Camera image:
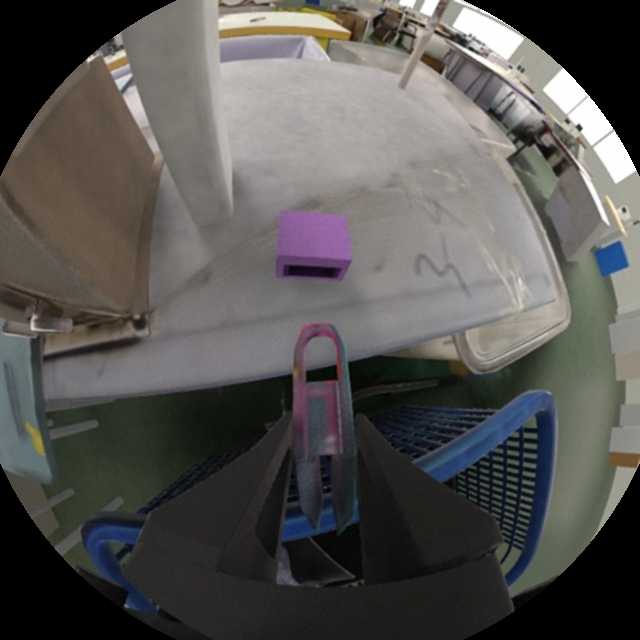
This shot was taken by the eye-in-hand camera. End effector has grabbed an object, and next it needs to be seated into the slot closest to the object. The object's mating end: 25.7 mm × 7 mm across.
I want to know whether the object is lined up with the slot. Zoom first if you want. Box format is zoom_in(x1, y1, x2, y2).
zoom_in(170, 210, 470, 510)
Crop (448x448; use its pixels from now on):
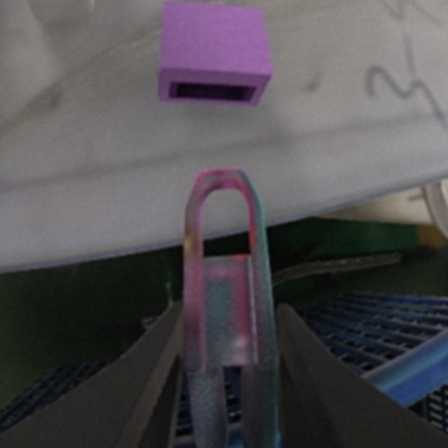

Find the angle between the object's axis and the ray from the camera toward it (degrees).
61

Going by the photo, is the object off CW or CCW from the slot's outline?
It's off 18° CCW.

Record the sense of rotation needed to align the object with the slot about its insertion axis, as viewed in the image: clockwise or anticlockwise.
clockwise

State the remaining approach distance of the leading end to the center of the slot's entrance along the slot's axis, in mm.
35.0 mm

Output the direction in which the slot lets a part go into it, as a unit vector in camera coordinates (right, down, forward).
[-0.06, -0.92, 0.39]

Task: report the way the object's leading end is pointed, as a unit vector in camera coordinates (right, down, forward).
[-0.04, -0.86, 0.51]

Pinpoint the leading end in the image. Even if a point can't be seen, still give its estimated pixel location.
[222, 173]

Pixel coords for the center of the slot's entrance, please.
[212, 92]

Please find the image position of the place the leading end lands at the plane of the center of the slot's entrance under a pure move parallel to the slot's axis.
[217, 92]

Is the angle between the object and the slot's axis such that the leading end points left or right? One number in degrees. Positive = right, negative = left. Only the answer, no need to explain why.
1

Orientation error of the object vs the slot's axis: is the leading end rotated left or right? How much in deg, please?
1° right

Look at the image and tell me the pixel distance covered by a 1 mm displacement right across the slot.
2.5

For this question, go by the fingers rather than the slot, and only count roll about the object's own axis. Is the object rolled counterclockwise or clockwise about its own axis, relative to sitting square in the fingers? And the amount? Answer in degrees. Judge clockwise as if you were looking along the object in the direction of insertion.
7° counterclockwise

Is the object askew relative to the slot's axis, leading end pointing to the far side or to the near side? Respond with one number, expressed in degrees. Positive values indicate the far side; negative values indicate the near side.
8

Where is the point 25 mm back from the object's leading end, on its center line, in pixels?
[225, 239]
